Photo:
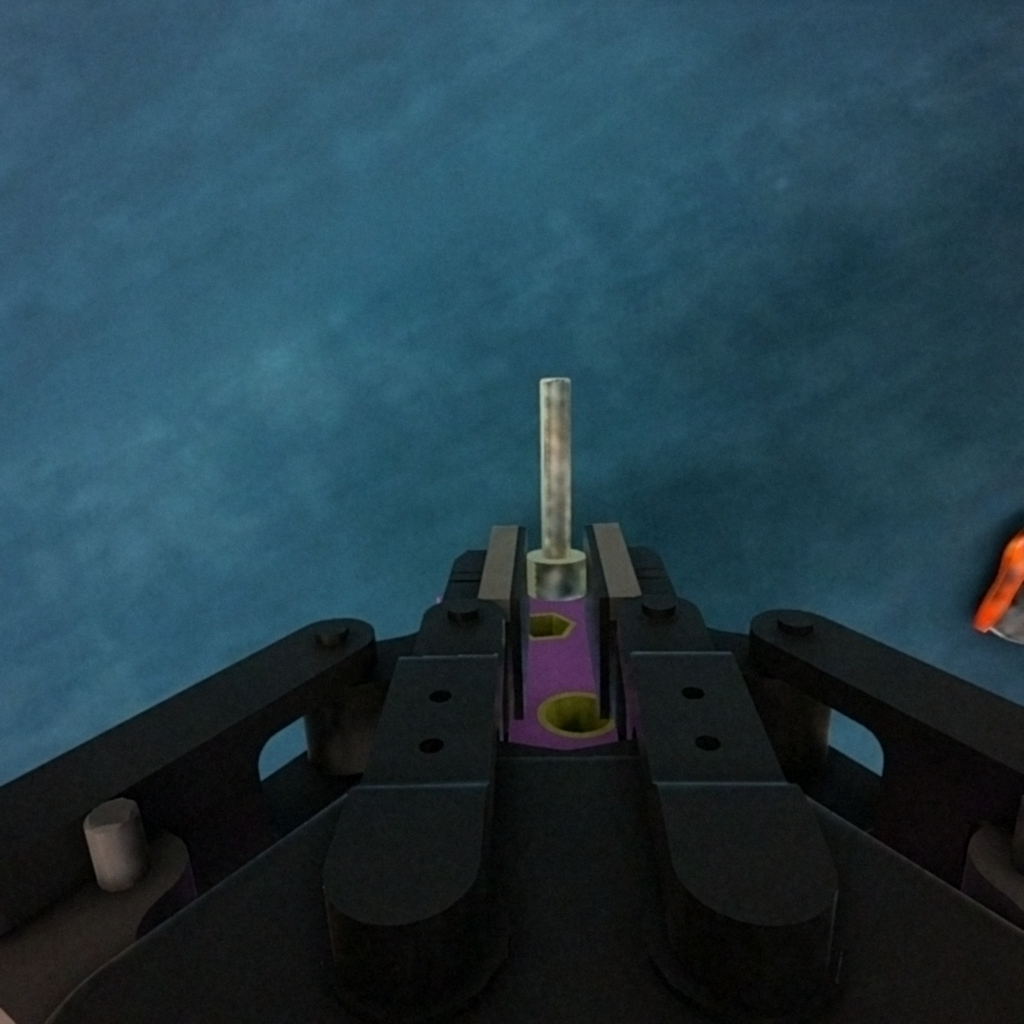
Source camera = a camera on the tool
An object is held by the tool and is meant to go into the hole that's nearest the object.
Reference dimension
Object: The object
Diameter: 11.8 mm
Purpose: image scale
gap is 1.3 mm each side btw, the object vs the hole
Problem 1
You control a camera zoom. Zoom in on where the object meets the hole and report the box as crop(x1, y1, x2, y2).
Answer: crop(370, 400, 840, 870)
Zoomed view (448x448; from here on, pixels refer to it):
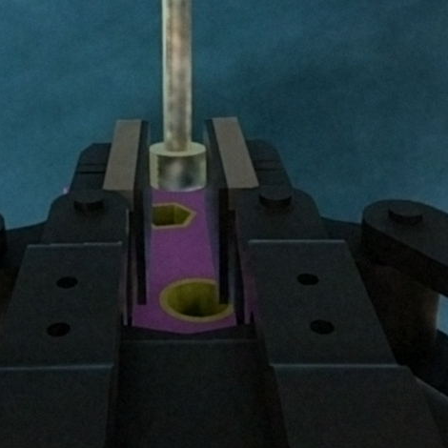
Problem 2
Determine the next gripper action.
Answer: Tilt the object's rear end 6.5 deg closer to the camera, pivoting on its leading end. Move the object 4.5 mm right and 5.2 mm farther from the camera. Then slide it straight in.
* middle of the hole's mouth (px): [198, 299]
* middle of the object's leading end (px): [177, 183]
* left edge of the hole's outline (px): [166, 298]
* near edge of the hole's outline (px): [198, 317]
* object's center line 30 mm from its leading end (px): [176, 39]
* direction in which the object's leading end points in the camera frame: [0.02, 0.98, 0.20]
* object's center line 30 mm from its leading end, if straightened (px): [177, 42]
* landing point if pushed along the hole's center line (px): [178, 311]
